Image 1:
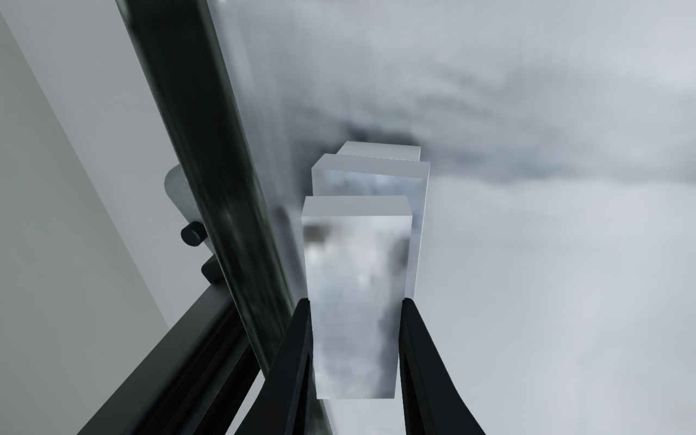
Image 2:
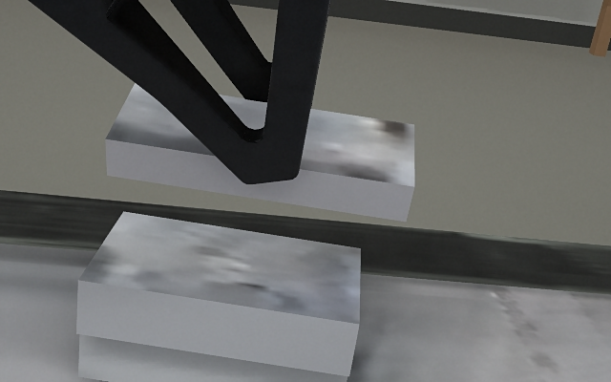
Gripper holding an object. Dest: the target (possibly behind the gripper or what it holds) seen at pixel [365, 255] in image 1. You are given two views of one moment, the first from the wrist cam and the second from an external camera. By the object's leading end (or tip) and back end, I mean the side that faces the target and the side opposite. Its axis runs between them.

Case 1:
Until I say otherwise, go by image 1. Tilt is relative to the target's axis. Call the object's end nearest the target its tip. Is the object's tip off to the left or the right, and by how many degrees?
The left, 14°
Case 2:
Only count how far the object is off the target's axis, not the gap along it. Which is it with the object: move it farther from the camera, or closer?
Move it farther from the camera, 7.0 mm.
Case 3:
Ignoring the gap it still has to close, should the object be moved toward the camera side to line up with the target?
No
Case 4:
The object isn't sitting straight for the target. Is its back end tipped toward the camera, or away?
Toward
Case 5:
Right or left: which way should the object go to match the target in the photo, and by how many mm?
Left, 1.9 mm
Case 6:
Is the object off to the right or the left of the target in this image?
The right
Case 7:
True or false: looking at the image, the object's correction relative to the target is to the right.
False
